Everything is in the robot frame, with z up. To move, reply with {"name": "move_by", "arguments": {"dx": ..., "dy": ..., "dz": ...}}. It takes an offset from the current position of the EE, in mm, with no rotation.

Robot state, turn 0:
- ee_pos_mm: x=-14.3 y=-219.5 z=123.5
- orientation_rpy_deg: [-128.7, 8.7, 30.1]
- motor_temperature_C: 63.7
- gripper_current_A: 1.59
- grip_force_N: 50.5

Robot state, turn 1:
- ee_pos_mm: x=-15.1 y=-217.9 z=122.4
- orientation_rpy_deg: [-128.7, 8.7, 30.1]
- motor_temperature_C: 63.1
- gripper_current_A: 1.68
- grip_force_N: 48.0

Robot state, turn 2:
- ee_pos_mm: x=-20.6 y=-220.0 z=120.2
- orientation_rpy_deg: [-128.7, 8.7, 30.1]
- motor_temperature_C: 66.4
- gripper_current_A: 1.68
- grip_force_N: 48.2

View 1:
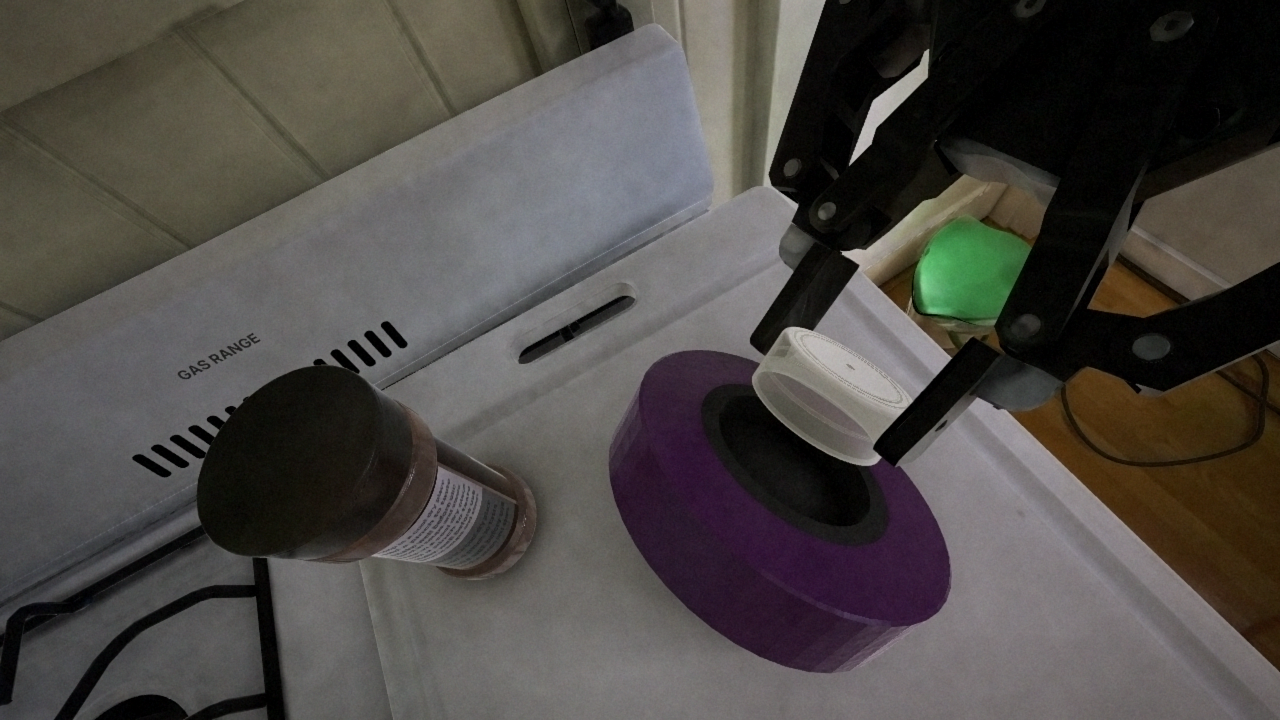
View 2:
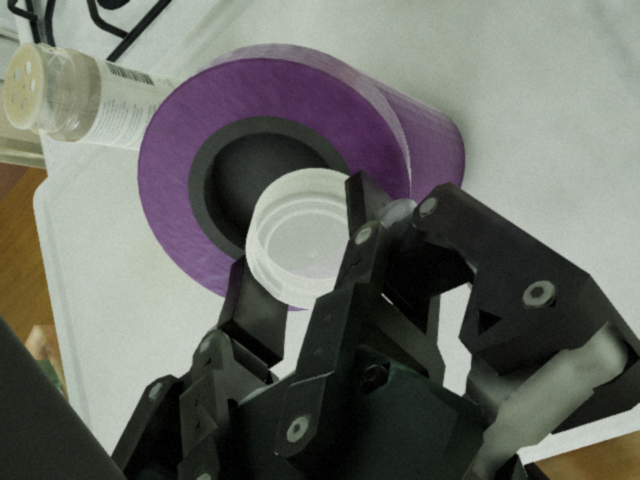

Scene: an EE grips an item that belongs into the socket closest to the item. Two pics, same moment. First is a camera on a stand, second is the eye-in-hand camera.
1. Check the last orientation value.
[-128.7, 8.7, 30.1]
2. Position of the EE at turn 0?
x=-14.3 y=-219.5 z=123.5
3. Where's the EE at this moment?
x=-20.6 y=-220.0 z=120.2
